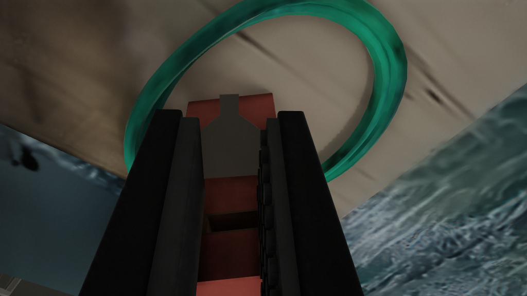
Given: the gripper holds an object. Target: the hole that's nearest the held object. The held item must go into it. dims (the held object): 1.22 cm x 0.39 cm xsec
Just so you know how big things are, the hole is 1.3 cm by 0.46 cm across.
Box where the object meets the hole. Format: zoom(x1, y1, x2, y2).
zoom(140, 80, 320, 260)
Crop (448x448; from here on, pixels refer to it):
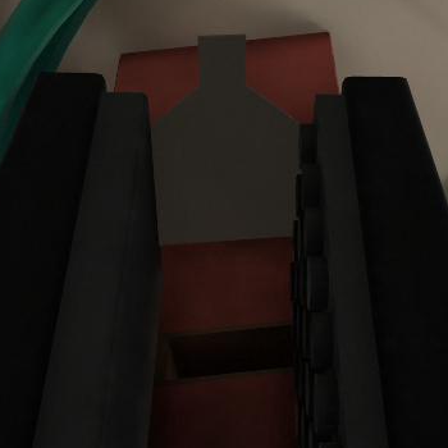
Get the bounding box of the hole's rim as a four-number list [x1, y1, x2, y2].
[165, 322, 317, 380]
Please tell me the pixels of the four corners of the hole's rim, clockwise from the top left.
(168, 337), (313, 322), (317, 364), (165, 380)
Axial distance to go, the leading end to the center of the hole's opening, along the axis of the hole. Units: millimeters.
12 mm
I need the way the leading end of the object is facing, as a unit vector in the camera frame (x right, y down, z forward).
[-0.05, 0.76, 0.64]
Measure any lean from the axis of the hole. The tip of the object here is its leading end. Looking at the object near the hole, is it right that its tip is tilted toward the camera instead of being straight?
No
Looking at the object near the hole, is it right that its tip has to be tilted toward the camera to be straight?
Yes
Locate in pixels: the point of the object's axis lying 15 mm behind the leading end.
(224, 99)
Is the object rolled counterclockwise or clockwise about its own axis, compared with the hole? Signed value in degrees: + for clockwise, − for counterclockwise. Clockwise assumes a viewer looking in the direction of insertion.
-5.0
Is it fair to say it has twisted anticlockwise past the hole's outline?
Yes
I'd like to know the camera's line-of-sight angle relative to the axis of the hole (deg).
39.8 deg
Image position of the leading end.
(225, 255)
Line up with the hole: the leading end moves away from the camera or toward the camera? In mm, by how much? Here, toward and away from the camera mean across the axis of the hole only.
0 mm
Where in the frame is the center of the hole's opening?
(241, 350)
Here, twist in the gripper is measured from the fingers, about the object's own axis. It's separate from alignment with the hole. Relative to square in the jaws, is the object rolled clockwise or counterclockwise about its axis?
counterclockwise
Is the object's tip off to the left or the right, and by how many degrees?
The left, 7.6°
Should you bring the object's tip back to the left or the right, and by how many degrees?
The right, 7.6°
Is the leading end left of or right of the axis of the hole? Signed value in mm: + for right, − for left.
0
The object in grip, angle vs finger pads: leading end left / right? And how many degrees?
0.0 deg
